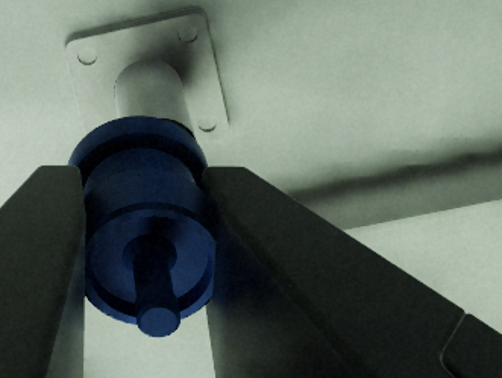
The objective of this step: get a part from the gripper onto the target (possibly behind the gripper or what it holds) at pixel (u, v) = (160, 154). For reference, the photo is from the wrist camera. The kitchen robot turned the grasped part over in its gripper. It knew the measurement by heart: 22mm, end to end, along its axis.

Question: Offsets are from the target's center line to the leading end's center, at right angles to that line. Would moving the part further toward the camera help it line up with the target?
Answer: No
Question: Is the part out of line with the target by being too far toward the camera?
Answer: Yes
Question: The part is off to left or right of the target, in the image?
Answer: Left
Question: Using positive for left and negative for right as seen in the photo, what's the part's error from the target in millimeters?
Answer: +3 mm
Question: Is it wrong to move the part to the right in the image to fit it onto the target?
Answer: No
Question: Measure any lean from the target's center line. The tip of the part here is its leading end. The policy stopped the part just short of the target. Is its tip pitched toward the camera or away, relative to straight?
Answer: Its tip is pitched toward the camera.
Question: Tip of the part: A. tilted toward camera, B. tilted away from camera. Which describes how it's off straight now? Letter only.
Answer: A
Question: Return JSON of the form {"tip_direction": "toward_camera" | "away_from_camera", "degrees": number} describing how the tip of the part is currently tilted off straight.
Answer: {"tip_direction": "toward_camera", "degrees": 1.5}
